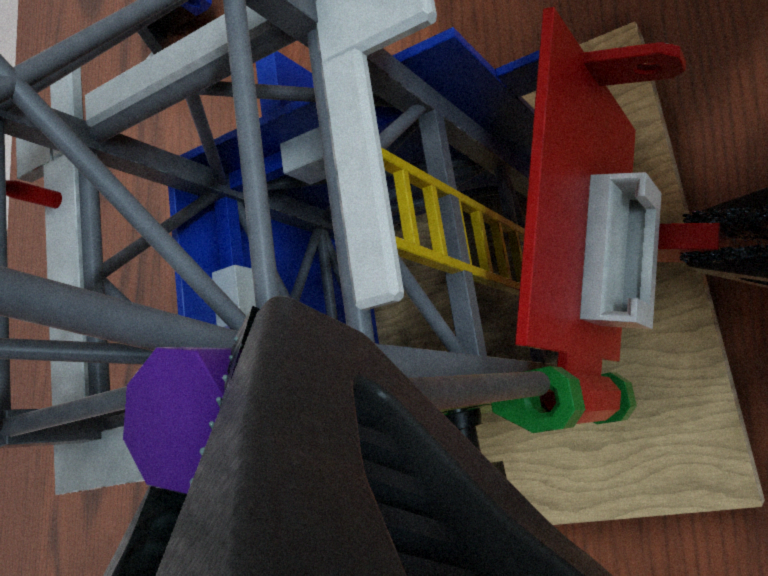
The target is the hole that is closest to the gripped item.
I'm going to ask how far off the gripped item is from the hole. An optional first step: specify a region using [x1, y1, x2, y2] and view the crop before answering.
[490, 330, 590, 430]
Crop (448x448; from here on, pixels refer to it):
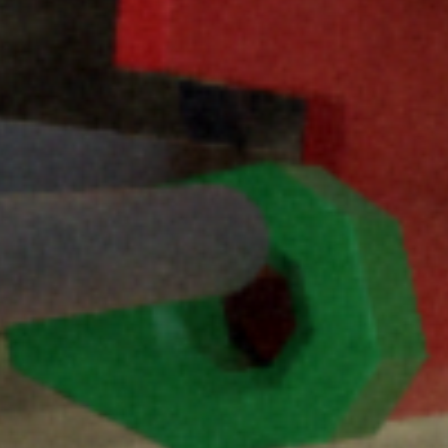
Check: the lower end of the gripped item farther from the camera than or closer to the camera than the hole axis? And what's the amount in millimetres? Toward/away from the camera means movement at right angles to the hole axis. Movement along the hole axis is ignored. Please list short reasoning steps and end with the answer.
Leading end at (251, 235), hole at (229, 312)
Gap along the axis ≈ 3.0 mm
Pushed straight in, it lands at (268, 236)
Its miss has a component of 40.3 px closer to the camera
Scale that way ≈ 16.99 px/mm
Offset = 40.3 / 16.99 = 2.4 mm
So: Closer, 2.4 mm
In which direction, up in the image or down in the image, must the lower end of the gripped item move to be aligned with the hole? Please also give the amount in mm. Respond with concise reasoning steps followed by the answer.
Leading end at (251, 235), hole at (229, 312)
Gap along the axis ≈ 3.0 mm
Pushed straight in, it lands at (268, 236)
Its miss has a component of 76.4 px up in the image
Scale that way ≈ 17.64 px/mm
Offset = 76.4 / 17.64 = 4.3 mm
So: Down, 4.3 mm
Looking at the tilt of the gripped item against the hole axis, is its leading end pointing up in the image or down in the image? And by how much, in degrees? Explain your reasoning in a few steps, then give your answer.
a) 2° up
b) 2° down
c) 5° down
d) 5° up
Leading end at (251, 235)
30 mm back along its center line: (47, 255)
If it were straight, that would be at (51, 227)
The difference has a component of 28.1 px down in the image
At about 20.86 px/mm, that's 28.1 / 20.86 = 1.3 mm
Its rear end leans asin(1.3 / 30) = 2° that way, so its leading end points up in the image
So: a
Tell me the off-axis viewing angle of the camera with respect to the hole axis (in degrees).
19°
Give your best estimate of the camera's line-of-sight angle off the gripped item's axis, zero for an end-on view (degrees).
19°
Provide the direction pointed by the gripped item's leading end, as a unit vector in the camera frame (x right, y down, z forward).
[0.52, 0.08, 0.85]
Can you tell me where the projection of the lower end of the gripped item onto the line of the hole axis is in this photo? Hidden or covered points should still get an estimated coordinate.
(212, 312)
